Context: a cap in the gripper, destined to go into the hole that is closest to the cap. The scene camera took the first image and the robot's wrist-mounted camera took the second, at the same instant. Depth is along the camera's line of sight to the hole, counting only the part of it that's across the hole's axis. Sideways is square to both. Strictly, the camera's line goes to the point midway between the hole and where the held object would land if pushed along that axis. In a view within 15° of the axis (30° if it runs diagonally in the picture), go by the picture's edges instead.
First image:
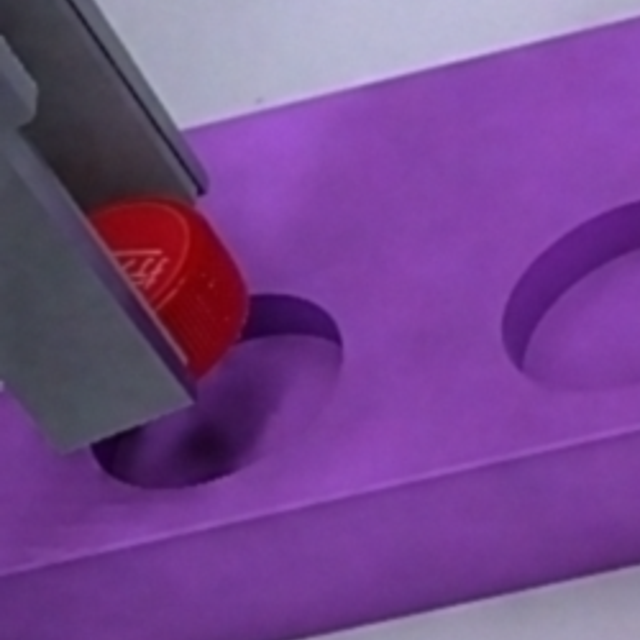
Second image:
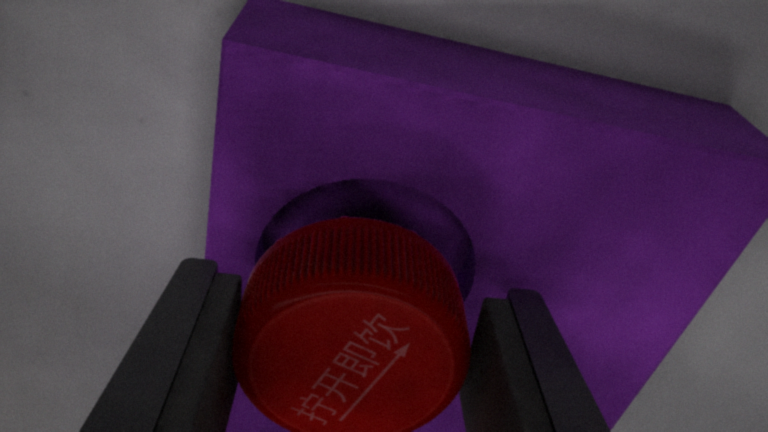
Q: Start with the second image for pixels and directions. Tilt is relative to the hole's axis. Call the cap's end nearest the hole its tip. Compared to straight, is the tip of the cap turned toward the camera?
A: No
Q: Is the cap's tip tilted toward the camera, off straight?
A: No.
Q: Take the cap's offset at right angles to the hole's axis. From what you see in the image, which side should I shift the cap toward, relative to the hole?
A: The right
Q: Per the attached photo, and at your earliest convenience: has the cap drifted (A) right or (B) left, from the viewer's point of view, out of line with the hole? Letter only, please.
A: B
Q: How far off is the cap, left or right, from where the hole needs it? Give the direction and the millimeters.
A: 1.6 mm left
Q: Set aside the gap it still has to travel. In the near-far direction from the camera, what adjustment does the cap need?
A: Move it farther from the camera.
